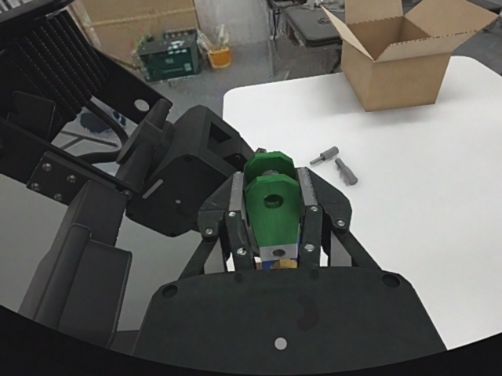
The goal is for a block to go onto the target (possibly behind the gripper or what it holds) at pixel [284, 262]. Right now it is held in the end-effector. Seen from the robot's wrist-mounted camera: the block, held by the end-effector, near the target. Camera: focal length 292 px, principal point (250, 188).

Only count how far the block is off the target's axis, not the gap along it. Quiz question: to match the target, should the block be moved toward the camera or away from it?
Away from it

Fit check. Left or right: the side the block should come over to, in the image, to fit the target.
Right

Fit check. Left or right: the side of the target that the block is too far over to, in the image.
Left
